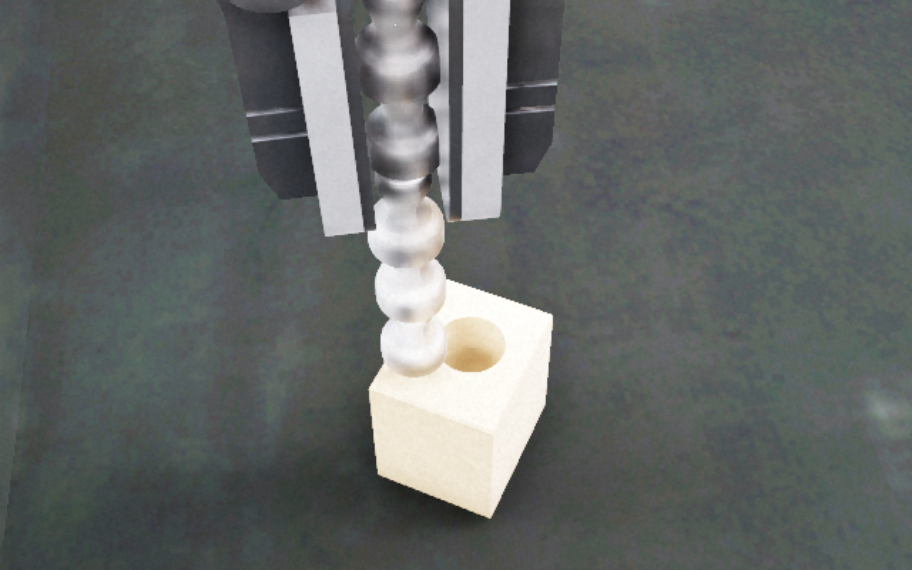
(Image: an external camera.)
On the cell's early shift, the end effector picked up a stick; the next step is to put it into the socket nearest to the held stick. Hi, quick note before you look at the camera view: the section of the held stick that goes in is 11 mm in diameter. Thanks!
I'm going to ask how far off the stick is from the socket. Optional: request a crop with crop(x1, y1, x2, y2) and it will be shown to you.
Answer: crop(210, 210, 510, 510)
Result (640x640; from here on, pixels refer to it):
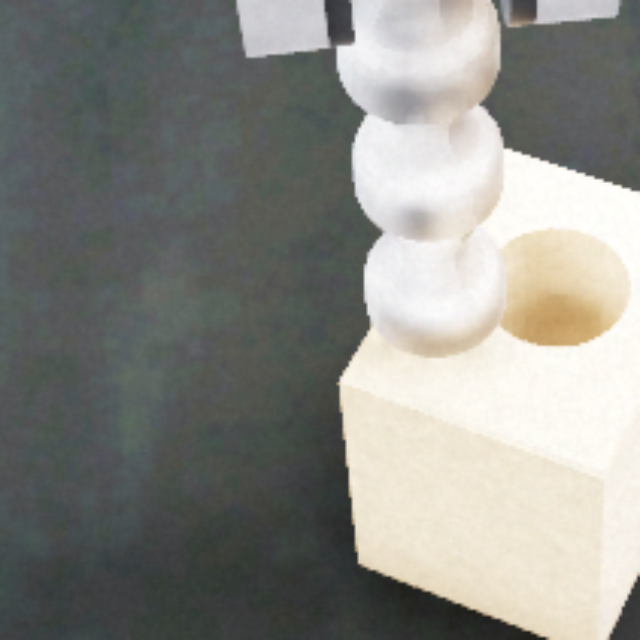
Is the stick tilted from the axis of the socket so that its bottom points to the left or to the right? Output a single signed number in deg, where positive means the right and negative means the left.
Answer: 0
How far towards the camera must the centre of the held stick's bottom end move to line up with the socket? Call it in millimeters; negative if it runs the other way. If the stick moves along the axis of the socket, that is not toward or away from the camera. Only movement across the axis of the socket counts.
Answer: -1.5
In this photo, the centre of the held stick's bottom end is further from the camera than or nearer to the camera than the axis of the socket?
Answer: Nearer
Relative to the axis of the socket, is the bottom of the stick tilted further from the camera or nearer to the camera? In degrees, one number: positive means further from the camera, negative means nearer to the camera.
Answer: +4
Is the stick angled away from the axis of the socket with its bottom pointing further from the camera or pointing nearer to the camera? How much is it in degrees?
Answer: 4° further
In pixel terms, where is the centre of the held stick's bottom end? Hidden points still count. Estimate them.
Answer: (436, 301)
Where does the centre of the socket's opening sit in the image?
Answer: (556, 286)
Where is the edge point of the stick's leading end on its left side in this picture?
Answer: (366, 302)
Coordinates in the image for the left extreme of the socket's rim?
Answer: (481, 288)
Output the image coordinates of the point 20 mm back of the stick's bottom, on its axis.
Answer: (428, 150)
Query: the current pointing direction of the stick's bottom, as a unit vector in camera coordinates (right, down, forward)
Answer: [0.00, 0.58, 0.81]
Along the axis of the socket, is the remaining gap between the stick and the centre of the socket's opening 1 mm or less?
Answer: Yes
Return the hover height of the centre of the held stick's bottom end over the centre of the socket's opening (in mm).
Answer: 0.4
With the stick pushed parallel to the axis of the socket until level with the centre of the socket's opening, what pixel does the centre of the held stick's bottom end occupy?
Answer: (436, 304)
